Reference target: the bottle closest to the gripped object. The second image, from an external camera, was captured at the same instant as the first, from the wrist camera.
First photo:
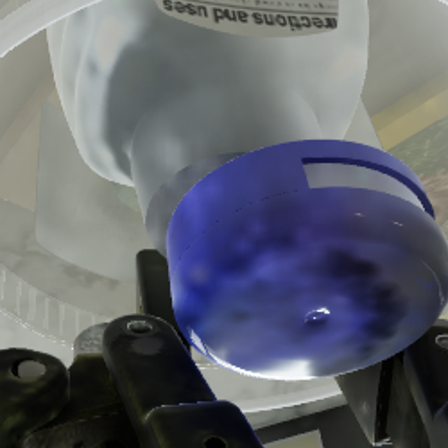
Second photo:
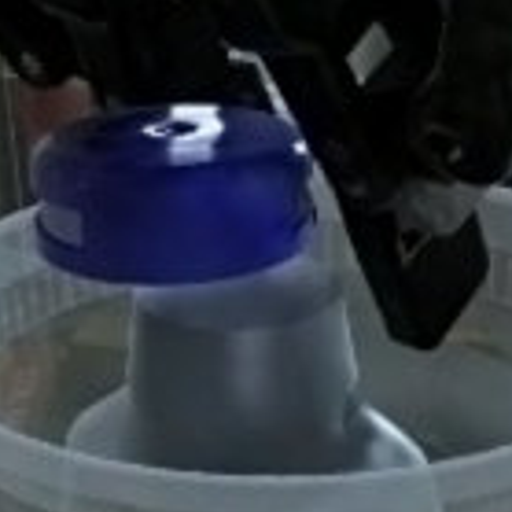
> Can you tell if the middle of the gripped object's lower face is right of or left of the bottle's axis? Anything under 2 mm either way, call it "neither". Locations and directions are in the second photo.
left
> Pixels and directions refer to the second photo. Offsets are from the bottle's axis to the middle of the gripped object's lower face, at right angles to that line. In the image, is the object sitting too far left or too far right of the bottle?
Left
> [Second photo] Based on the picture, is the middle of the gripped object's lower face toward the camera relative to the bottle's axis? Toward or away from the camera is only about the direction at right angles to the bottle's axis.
no
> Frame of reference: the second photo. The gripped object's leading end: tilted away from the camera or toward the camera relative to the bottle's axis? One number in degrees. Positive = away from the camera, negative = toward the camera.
-1
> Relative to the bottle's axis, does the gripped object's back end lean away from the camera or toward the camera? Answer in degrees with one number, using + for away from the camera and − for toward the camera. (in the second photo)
1
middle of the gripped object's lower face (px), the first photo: (294, 233)
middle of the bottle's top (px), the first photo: (236, 218)
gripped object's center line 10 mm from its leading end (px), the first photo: (308, 285)
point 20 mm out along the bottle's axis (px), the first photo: (255, 318)
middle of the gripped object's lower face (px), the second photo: (174, 234)
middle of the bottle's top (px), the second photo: (237, 285)
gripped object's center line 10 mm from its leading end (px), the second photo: (171, 168)
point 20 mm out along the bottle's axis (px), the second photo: (232, 154)
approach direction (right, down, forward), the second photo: [0.04, 0.94, 0.35]
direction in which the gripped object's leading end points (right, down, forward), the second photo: [0.04, 0.94, 0.33]
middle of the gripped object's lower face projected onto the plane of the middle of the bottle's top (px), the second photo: (177, 283)
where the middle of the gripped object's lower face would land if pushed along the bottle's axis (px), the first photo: (286, 197)
